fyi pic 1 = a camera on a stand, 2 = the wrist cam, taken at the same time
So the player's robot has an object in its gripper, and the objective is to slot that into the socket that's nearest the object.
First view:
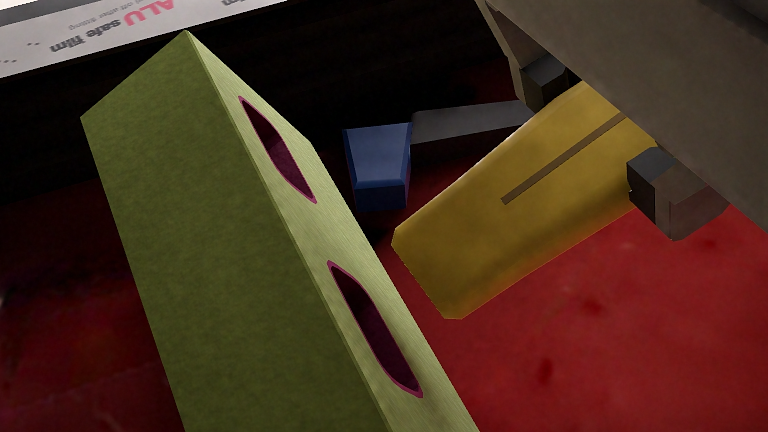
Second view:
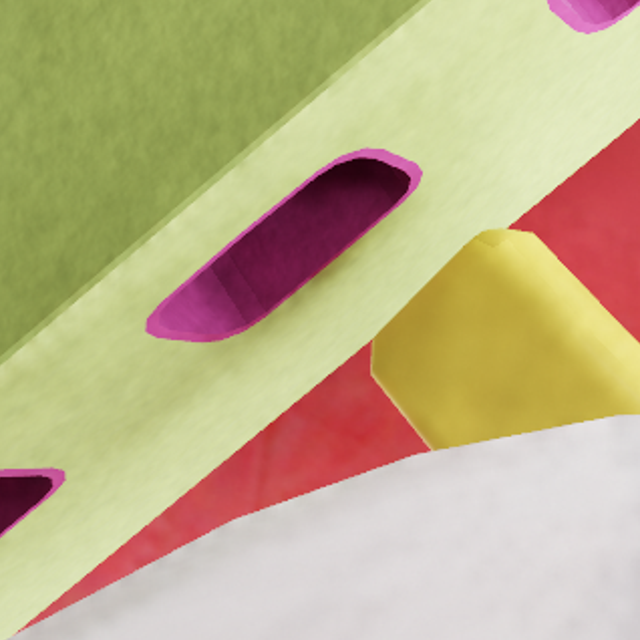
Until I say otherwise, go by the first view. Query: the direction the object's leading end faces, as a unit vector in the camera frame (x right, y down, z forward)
[-0.81, 0.58, -0.02]
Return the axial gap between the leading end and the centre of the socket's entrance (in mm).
12 mm
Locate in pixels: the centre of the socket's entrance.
(374, 327)
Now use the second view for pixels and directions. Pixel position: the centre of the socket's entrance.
(288, 249)
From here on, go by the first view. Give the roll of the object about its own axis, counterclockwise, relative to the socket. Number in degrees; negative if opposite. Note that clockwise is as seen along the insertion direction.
7
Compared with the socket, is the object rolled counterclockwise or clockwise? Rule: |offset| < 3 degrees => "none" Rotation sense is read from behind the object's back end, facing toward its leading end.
counterclockwise
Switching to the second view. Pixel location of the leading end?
(437, 284)
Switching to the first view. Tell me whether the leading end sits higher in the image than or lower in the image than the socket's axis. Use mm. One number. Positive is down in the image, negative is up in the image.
-3
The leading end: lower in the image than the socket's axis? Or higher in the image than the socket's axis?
higher
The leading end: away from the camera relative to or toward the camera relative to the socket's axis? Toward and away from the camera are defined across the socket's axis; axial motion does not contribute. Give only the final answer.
away
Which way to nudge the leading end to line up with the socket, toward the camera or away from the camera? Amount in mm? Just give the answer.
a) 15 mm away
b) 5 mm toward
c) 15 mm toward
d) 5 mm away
c
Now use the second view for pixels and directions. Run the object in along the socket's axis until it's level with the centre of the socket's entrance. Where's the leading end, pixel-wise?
(389, 214)
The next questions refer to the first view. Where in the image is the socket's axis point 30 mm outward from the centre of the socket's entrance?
(479, 249)
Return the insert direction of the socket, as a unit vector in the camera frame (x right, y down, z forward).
[-0.79, 0.60, 0.14]
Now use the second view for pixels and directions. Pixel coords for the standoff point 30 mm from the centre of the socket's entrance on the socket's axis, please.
(415, 440)
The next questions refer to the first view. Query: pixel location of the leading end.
(416, 281)
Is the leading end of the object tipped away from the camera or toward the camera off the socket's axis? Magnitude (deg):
toward, 9 degrees
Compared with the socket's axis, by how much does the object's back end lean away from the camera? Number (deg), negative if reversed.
9
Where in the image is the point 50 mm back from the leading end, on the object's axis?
(580, 164)
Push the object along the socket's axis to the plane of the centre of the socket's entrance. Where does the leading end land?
(378, 309)
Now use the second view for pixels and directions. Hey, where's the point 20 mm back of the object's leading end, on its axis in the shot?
(537, 398)
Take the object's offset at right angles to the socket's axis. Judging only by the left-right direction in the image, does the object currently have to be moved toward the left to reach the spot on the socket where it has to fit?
Yes
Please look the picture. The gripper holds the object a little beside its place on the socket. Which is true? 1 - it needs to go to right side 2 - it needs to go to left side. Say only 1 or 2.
2
